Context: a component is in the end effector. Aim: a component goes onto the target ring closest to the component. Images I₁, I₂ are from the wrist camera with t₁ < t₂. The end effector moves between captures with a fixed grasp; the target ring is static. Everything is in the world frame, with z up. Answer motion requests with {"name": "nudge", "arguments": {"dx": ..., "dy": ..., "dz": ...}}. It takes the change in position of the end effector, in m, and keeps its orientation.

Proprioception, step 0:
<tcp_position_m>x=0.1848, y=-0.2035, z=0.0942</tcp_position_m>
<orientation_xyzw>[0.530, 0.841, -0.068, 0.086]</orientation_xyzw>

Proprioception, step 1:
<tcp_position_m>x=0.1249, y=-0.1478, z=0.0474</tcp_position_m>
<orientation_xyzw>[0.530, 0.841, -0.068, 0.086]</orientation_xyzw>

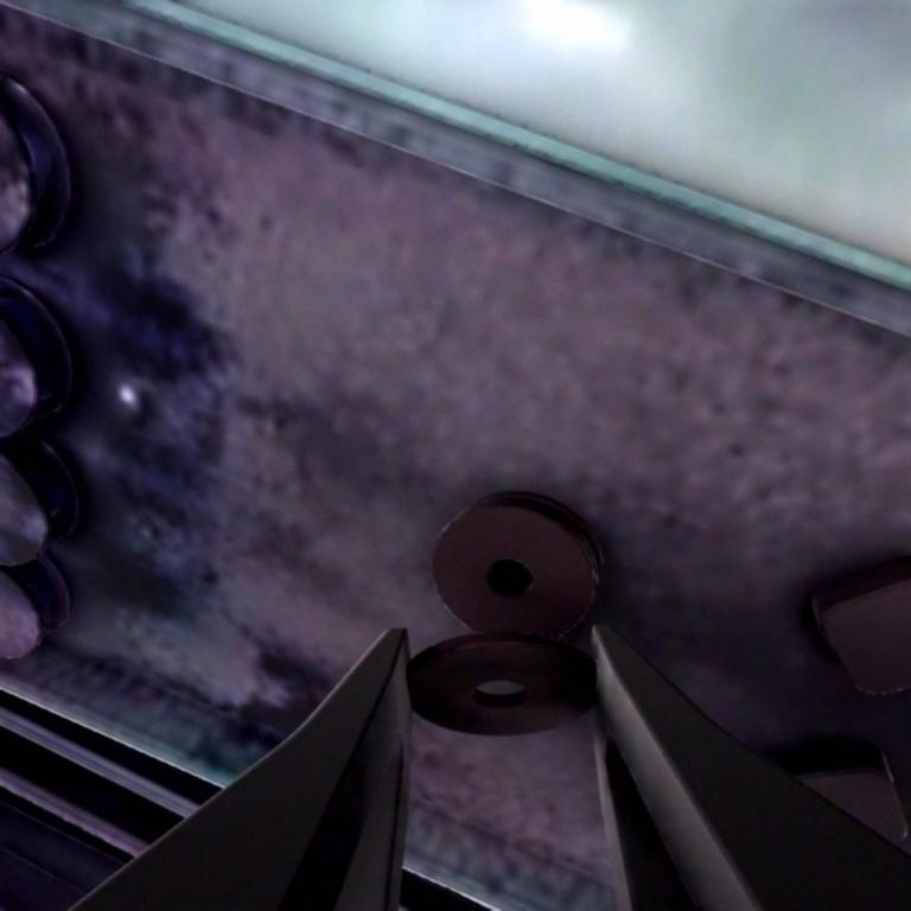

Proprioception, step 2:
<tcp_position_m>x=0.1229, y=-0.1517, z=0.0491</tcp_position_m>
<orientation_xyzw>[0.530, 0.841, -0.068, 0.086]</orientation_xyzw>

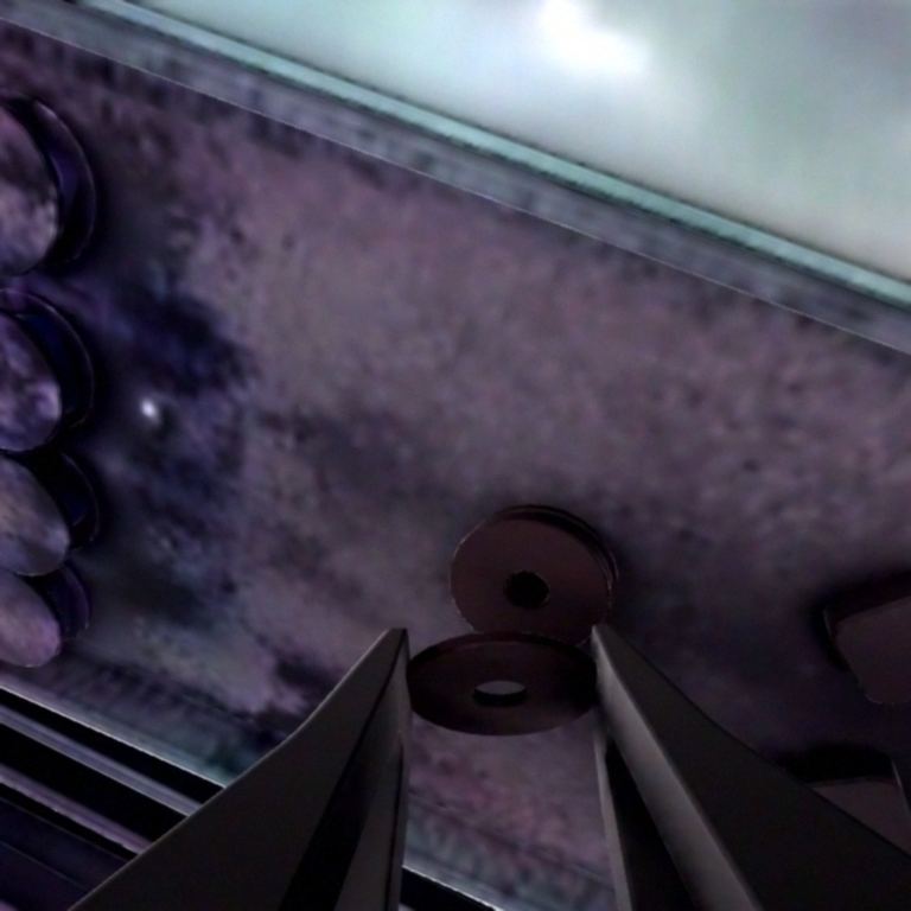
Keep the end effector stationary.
{"name": "nudge", "arguments": {"dx": 0.0000, "dy": 0.0000, "dz": 0.0000}}
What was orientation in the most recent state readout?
[0.530, 0.841, -0.068, 0.086]
